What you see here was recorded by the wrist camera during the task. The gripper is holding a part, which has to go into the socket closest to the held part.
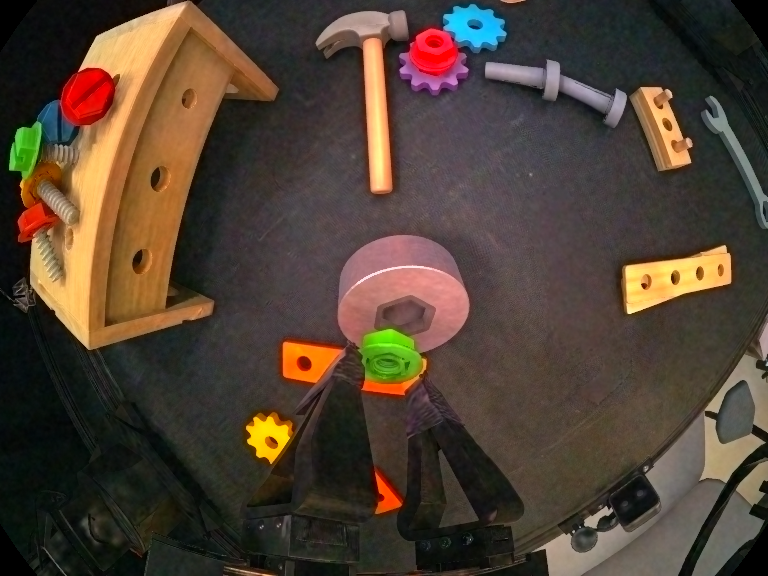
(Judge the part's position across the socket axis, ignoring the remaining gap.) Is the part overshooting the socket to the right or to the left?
left
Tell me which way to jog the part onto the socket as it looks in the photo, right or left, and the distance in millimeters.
Right, 10.3 millimeters
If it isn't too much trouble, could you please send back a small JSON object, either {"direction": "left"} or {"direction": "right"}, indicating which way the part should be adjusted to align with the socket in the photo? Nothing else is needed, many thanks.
{"direction": "right"}
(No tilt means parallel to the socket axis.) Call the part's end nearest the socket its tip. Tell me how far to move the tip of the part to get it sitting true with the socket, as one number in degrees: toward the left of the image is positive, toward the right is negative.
6°
